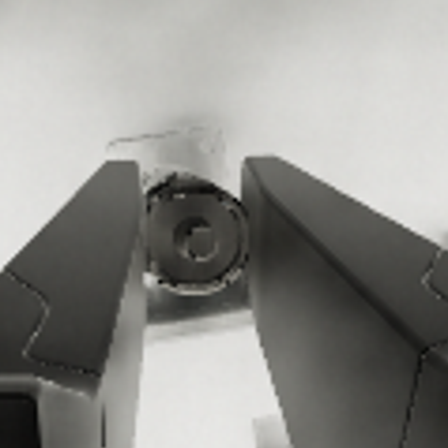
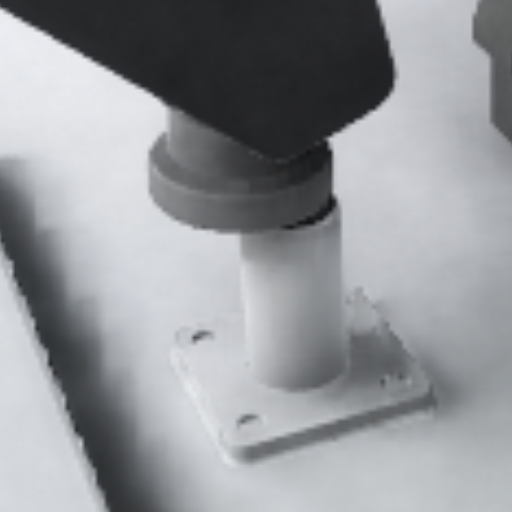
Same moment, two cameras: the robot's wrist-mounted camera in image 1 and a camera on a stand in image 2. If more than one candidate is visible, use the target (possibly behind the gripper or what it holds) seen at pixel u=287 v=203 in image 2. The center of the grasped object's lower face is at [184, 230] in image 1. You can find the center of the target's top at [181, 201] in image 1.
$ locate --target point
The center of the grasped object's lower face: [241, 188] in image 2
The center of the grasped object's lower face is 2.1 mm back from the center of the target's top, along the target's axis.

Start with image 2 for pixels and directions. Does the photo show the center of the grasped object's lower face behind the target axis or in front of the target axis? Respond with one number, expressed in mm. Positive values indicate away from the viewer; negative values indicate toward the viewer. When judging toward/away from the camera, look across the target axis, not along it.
-0.7

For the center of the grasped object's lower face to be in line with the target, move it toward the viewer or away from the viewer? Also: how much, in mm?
away, 0.7 mm

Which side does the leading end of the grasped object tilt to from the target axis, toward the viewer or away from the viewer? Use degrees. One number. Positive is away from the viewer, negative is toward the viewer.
-1
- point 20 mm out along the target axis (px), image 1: [198, 218]
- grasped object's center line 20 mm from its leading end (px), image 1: [199, 242]
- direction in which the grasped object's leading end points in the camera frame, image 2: [-0.01, 0.92, 0.39]
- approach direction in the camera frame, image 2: [0.05, 0.91, 0.41]
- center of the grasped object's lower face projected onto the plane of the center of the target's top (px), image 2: [243, 212]
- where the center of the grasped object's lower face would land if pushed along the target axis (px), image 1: [182, 228]

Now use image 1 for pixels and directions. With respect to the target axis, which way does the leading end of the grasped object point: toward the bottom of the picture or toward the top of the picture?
down

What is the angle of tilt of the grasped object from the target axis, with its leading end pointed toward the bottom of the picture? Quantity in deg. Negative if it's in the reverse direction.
4
